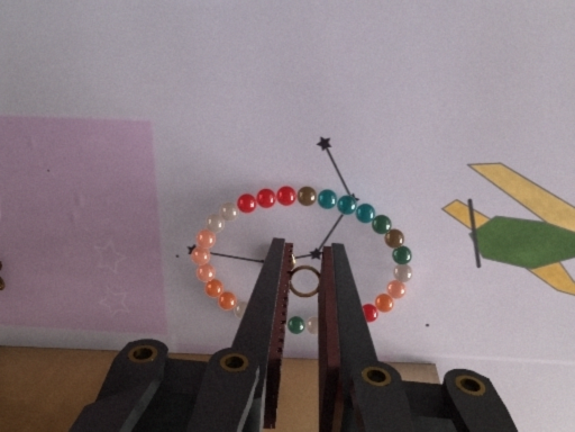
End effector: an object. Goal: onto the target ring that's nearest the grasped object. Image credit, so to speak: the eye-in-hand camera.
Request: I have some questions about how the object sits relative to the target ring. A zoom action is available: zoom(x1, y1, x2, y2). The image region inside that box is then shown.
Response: zoom(210, 180, 350, 320)
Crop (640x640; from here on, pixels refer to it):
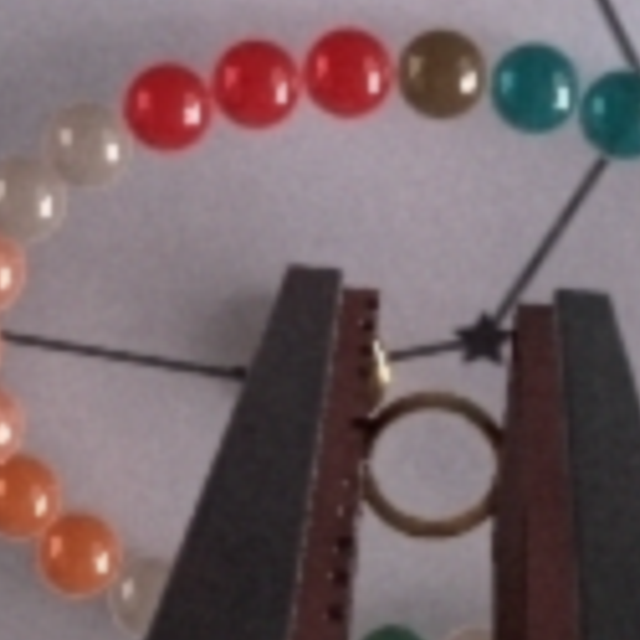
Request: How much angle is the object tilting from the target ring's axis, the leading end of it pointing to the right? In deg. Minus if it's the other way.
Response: 0
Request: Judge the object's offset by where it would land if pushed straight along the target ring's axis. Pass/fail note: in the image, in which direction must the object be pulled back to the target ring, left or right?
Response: Left
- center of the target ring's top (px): (320, 379)
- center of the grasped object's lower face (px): (428, 460)
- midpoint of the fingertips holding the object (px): (436, 424)
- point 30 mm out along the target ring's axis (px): (291, 555)
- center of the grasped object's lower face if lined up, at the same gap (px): (304, 474)
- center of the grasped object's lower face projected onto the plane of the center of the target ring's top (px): (434, 365)
